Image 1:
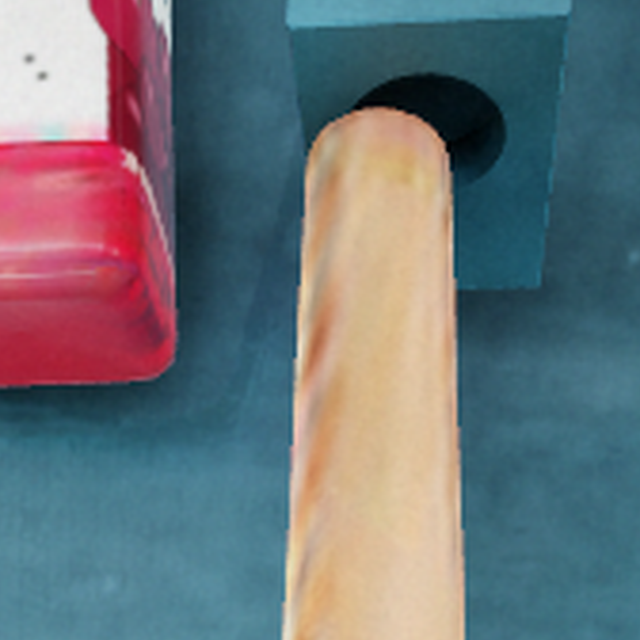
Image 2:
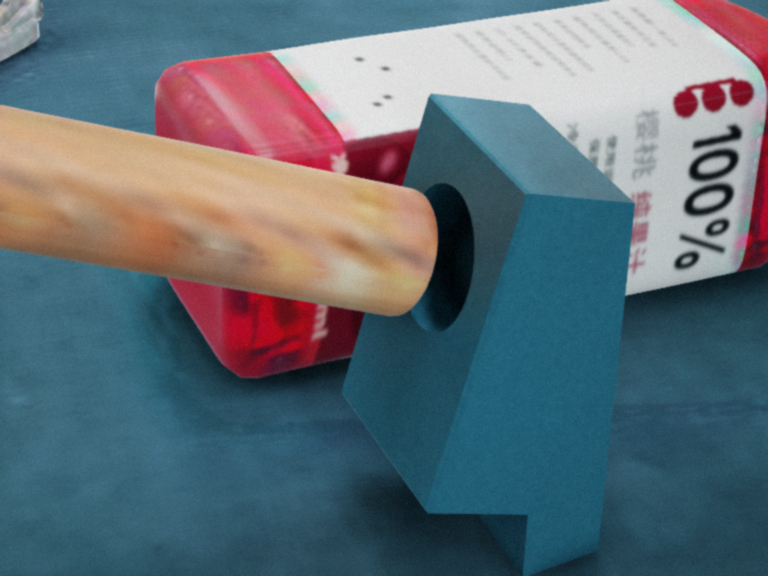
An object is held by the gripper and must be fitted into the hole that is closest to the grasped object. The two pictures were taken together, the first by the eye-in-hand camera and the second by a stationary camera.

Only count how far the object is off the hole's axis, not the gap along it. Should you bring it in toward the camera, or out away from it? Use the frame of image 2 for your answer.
In toward the camera

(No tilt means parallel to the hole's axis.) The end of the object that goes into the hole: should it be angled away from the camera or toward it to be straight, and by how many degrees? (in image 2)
Toward the camera, 3°

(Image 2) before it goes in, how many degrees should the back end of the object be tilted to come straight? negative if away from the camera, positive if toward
-3°

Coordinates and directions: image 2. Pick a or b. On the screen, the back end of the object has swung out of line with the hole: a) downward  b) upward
b
